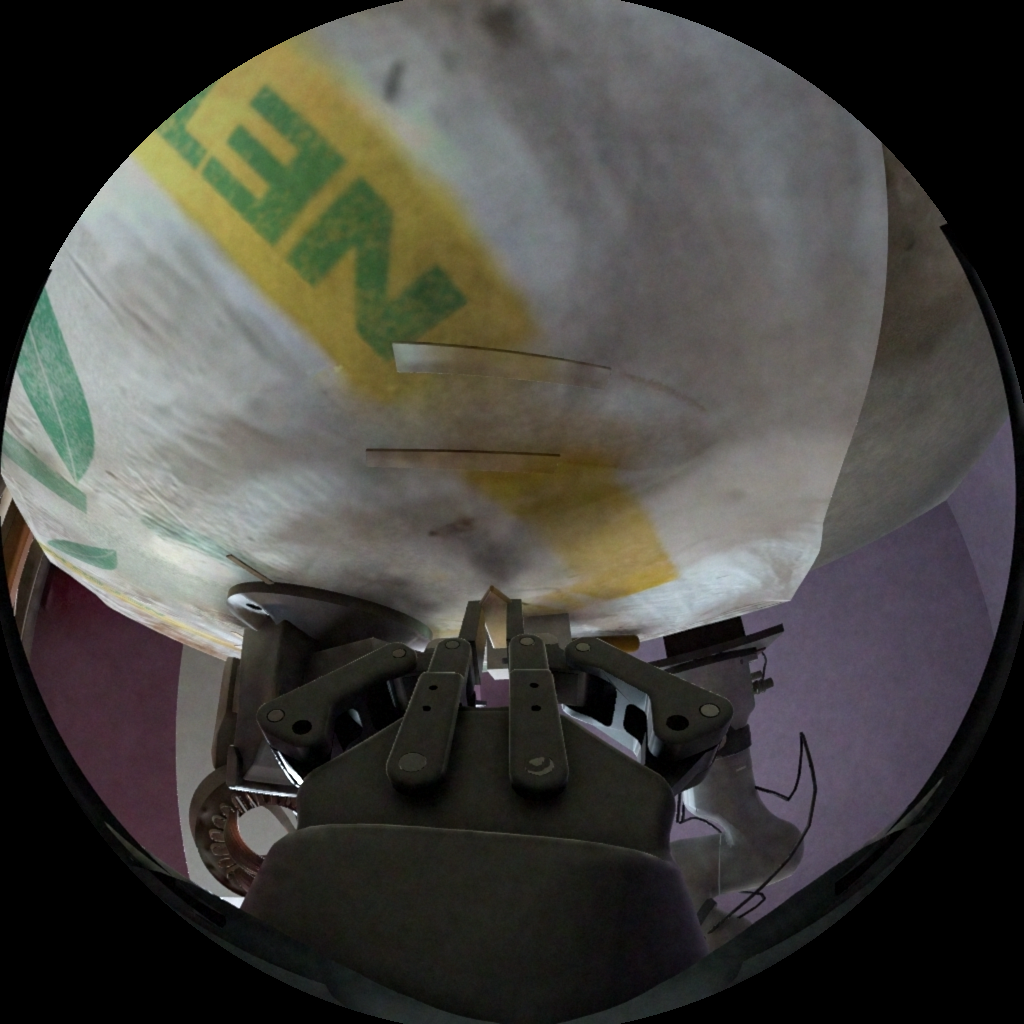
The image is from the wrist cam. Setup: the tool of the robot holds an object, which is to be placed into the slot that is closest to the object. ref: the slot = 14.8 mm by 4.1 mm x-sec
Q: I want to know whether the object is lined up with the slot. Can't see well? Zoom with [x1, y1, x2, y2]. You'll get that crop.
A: [460, 600, 560, 700]
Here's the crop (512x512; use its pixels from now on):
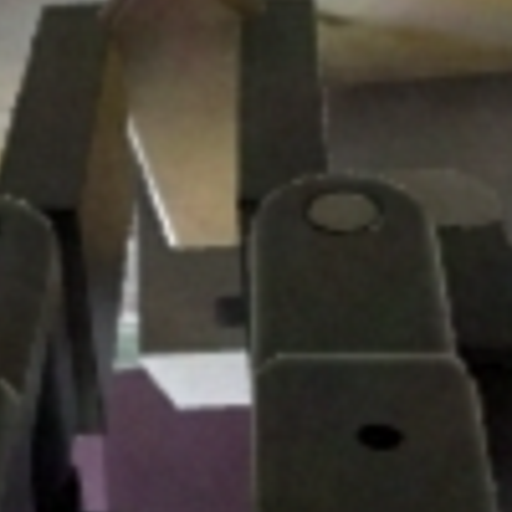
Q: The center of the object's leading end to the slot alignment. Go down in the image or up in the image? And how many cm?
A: down, 0.46 cm
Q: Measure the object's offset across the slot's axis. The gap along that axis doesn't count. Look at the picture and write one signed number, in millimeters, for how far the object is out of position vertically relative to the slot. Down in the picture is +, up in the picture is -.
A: -4.6 mm
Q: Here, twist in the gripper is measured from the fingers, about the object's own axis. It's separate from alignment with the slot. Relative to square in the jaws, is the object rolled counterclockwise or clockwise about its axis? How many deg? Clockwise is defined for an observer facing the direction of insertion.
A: 0 degrees
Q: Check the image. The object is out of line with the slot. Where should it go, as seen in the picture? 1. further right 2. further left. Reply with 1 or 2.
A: 1
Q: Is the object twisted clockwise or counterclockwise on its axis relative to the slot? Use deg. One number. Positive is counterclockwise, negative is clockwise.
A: -1
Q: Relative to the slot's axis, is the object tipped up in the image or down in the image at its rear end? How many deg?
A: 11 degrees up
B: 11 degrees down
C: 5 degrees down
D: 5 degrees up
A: D
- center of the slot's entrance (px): (272, 308)
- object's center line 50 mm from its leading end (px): (188, 61)
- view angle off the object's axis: 19 degrees
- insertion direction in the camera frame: [0.07, 0.57, 0.82]
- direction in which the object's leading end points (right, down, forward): [0.06, 0.64, 0.77]
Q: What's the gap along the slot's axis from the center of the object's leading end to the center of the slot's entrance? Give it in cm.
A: Unclear from nearly end-on: roughly 1.90 to 4.30 cm. A side view would help.
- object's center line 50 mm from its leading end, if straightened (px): (180, 107)
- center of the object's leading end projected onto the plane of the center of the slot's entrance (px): (244, 274)
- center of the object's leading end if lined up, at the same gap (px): (260, 272)
